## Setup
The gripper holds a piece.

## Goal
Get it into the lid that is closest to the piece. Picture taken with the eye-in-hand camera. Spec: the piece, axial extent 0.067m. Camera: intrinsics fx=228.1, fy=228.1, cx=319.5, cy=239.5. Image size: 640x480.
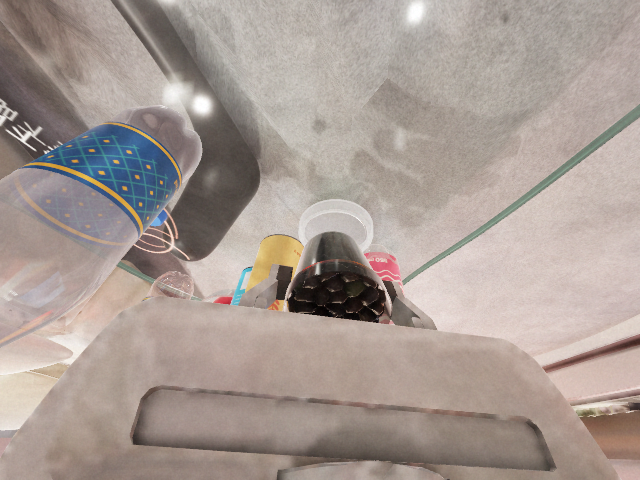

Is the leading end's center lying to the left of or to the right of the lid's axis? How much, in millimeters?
left, 2.7 mm

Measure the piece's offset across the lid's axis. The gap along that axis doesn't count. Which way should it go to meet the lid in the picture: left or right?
Right

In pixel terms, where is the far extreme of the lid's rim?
(334, 257)

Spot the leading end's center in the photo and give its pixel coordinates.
(331, 257)

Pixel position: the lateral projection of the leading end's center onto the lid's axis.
(334, 256)

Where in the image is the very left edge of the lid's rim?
(303, 235)

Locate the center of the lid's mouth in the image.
(335, 237)

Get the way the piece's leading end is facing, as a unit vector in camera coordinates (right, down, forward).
[-0.01, -0.46, 0.89]

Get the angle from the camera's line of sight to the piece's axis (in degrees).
32°

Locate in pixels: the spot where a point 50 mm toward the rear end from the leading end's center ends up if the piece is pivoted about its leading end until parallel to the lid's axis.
(329, 312)

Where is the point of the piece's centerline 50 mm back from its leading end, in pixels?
(335, 296)

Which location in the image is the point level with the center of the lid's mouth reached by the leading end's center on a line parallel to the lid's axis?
(332, 237)

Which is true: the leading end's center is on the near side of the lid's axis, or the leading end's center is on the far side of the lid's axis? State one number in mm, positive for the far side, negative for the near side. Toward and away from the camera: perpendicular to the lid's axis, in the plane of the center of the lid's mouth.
0.5

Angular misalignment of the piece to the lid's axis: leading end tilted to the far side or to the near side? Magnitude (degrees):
far side, 20°
